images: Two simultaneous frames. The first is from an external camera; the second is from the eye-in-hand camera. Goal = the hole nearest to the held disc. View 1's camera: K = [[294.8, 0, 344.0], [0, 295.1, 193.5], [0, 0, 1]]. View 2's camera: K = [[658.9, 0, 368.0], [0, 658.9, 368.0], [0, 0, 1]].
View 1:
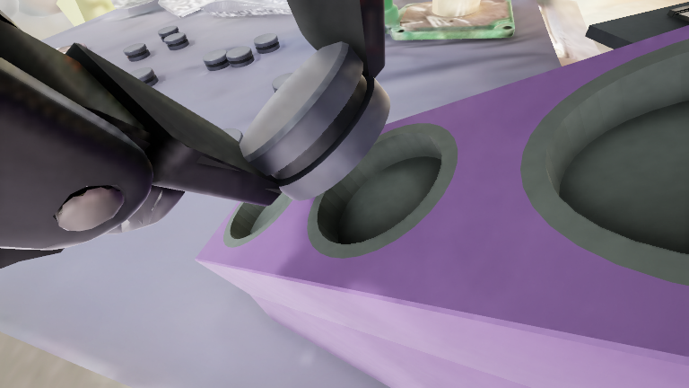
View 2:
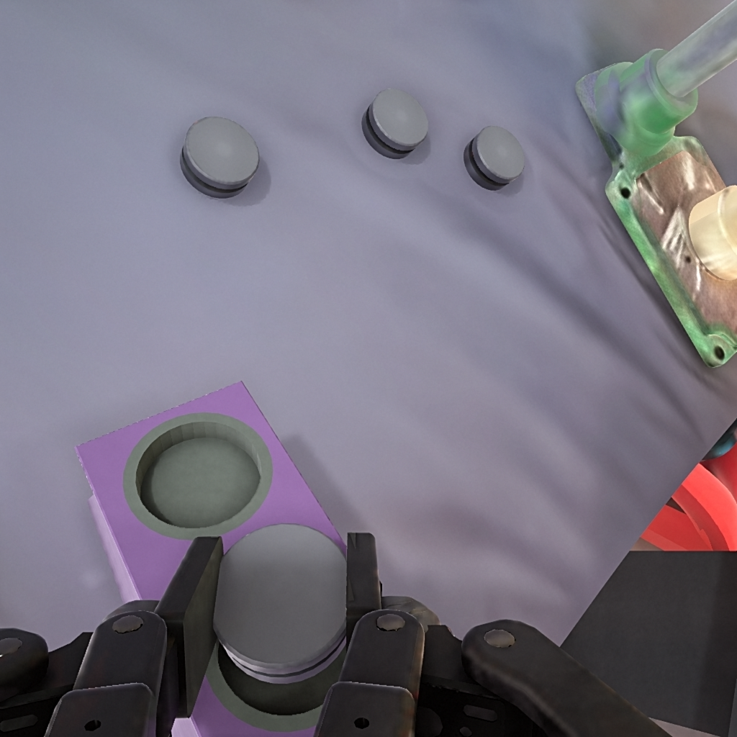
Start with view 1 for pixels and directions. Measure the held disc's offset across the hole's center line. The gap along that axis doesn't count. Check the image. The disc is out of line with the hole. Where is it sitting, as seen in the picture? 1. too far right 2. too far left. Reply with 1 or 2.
2
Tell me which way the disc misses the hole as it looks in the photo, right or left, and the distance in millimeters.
Left, 1.0 millimeters
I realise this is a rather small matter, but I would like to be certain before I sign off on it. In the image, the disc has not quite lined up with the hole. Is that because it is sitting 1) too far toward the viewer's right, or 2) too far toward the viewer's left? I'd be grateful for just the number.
2
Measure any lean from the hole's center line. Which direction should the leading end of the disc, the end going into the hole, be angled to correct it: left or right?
left
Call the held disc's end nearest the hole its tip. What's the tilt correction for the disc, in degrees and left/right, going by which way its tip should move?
6° left
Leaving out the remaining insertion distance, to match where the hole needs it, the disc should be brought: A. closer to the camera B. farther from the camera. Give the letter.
A
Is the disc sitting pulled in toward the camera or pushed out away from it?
Pushed out away from the camera, 1.4 mm.
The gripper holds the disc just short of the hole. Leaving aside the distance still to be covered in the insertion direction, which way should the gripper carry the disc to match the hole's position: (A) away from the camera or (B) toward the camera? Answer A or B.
B
